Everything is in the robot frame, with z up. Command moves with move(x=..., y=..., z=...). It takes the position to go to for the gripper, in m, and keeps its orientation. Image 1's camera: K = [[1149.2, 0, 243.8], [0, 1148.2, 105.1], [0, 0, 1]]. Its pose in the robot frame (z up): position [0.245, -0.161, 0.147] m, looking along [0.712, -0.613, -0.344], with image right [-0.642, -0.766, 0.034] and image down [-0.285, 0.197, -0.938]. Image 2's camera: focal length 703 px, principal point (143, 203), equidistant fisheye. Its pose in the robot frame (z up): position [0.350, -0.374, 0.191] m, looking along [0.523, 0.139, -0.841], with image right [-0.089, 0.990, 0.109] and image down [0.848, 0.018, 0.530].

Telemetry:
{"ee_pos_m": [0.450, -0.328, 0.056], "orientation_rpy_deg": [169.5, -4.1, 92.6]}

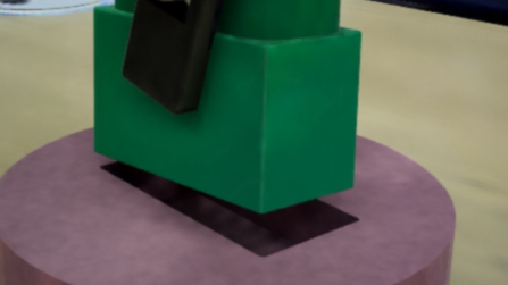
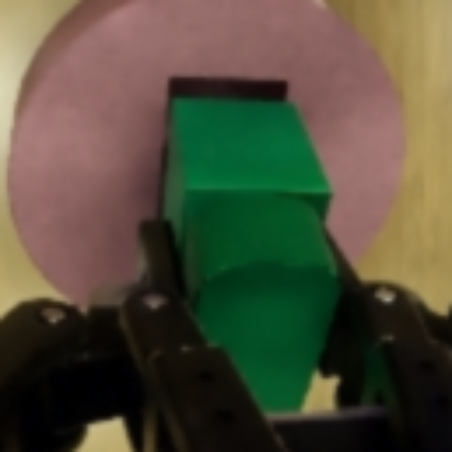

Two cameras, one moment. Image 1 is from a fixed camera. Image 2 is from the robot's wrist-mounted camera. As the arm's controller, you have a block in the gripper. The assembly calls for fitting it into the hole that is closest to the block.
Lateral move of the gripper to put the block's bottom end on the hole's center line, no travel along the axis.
move(x=0.448, y=-0.329, z=0.056)
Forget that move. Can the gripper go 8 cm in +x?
move(x=0.530, y=-0.328, z=0.056)
